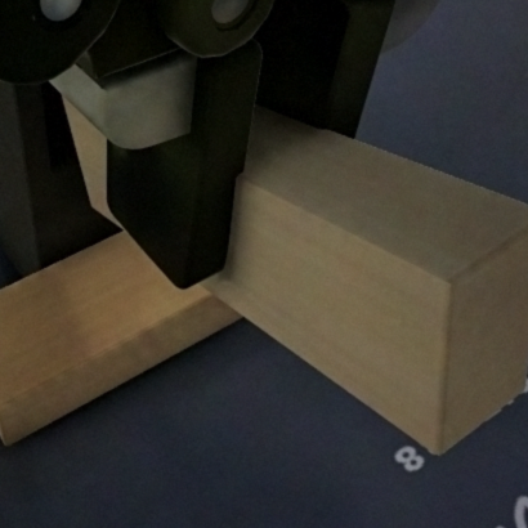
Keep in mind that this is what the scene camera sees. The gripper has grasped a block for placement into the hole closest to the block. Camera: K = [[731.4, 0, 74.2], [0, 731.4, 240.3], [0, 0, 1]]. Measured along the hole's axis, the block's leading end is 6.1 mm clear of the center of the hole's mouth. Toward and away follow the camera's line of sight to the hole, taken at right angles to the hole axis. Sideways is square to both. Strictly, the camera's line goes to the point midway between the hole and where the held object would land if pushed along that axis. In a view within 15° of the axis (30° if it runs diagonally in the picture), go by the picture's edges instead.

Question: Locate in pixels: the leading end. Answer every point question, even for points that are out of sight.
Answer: [108, 133]

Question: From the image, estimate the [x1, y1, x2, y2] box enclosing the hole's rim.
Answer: [38, 30, 118, 175]

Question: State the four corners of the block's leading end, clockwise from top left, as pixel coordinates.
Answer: [57, 85], [128, 53], [153, 174], [90, 207]

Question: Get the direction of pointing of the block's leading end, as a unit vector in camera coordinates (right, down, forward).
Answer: [-0.49, -0.40, 0.78]

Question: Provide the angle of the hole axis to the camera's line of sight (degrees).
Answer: 45

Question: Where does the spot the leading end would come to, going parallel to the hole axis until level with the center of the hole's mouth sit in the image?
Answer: [91, 116]

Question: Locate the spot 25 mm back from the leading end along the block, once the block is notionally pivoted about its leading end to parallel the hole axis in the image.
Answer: [192, 212]

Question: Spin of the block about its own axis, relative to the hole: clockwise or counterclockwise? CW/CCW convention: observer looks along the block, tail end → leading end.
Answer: Counterclockwise

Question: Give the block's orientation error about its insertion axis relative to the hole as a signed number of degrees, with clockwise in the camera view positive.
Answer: -3°

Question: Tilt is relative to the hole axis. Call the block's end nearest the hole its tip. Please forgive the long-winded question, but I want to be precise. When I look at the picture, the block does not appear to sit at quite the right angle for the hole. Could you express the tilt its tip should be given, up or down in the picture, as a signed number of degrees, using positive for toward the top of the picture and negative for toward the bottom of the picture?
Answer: +9°

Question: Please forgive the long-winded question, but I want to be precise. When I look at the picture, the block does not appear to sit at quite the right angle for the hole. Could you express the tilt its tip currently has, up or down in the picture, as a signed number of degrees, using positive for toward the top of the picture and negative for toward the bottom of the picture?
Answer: -9°

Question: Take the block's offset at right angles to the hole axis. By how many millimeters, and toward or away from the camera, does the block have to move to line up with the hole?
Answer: 3.7 mm toward the camera.

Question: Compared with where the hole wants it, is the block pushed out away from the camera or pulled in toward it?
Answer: Pushed out

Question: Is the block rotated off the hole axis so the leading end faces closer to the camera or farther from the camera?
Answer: Farther

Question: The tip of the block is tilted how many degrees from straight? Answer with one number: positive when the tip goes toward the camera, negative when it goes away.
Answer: -12°

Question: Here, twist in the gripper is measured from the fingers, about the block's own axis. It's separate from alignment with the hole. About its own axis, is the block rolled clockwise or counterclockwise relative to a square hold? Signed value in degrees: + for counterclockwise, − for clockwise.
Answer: 5
